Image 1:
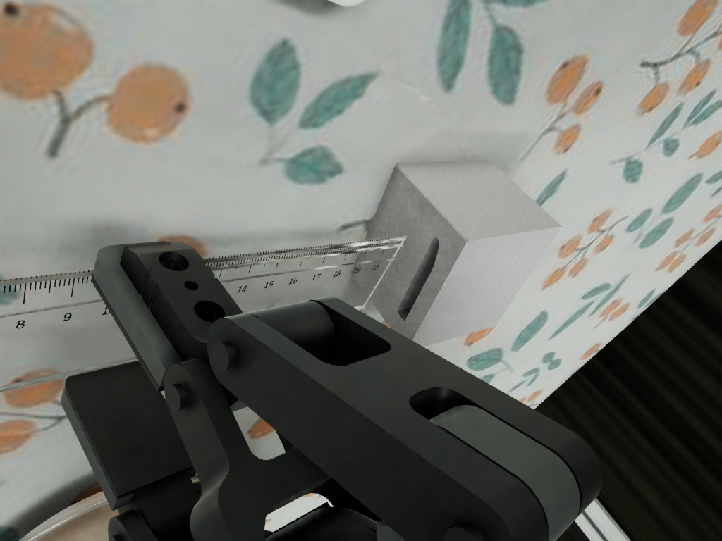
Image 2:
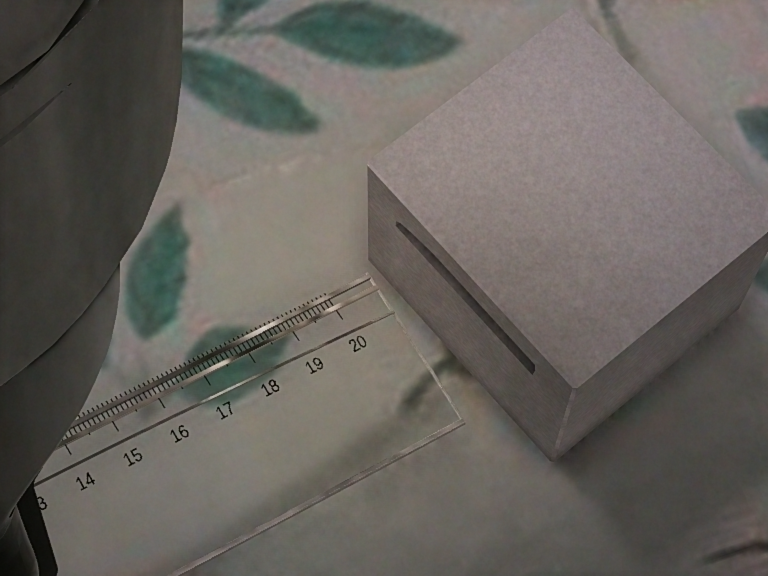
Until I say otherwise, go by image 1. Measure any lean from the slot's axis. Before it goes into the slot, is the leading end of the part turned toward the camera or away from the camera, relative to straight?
away
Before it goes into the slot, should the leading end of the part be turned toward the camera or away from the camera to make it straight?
toward
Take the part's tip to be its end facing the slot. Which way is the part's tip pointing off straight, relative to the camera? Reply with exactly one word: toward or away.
away
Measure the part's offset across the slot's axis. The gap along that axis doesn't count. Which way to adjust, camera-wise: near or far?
Near.
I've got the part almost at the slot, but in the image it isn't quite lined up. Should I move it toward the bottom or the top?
bottom
